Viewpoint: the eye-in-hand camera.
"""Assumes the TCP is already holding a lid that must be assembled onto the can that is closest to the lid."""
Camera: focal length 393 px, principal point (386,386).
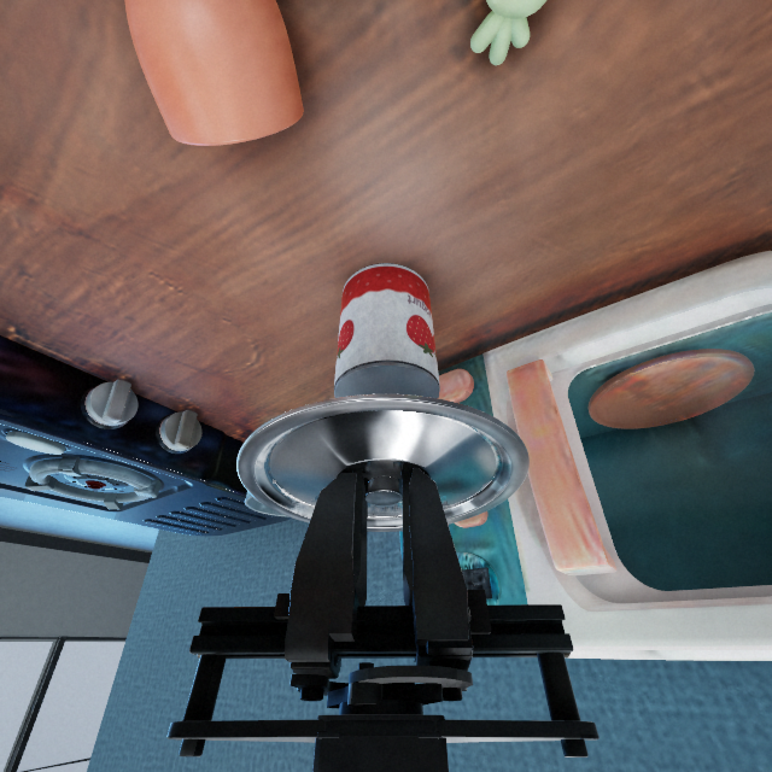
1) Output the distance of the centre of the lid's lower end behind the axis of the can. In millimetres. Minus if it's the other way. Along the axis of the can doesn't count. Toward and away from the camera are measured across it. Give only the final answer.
-7.0
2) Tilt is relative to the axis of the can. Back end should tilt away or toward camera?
away
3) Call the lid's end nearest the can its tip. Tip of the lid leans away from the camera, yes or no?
Yes
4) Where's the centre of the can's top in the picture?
(387,397)
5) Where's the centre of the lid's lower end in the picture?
(383,473)
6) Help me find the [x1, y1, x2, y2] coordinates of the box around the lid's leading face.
[262, 402, 504, 517]
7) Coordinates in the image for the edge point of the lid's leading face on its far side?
(384,517)
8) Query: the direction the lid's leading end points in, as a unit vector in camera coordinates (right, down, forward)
[-0.01, -0.77, 0.63]
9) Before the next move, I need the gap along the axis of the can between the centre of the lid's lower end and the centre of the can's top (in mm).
36.4
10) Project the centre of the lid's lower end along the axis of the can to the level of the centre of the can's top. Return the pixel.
(383,388)
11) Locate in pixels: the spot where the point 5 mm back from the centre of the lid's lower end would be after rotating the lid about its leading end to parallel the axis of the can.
(383,486)
